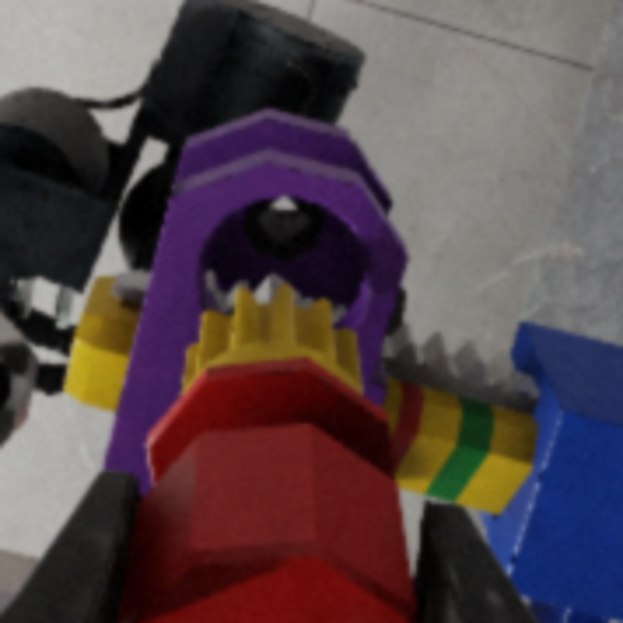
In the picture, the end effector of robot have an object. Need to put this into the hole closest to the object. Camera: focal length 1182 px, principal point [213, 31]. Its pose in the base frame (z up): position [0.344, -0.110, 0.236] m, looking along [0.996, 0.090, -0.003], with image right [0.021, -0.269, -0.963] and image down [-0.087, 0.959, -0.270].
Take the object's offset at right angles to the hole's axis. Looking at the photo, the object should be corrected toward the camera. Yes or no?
Yes
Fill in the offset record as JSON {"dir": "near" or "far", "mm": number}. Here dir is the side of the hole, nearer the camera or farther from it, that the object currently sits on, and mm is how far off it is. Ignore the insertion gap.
{"dir": "far", "mm": 4.3}
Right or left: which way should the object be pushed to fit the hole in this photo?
It should be pushed to the right.
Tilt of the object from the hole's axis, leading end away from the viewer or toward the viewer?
toward
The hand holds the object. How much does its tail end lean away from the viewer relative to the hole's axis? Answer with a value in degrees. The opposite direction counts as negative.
+6
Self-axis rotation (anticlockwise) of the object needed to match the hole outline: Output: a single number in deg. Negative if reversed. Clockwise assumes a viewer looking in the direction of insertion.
-8
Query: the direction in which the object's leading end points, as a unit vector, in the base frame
[0.98, -0.20, 0.02]
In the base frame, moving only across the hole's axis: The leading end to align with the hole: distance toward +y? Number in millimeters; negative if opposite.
-4.6
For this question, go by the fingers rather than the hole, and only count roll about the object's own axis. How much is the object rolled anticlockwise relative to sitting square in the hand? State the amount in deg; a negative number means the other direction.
-34
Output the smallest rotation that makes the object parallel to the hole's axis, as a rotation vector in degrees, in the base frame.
[0, 1, 6]
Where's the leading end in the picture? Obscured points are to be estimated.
[274, 288]
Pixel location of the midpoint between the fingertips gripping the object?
[277, 538]
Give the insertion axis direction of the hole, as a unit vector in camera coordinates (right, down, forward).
[0.05, -0.18, 0.98]
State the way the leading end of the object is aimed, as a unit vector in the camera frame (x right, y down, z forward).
[0.05, -0.28, 0.96]
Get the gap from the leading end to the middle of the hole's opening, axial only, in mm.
22.0
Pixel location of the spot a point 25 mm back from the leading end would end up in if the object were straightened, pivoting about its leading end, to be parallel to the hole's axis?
[274, 353]
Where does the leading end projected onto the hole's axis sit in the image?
[284, 265]
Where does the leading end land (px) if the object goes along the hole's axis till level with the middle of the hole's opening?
[274, 243]
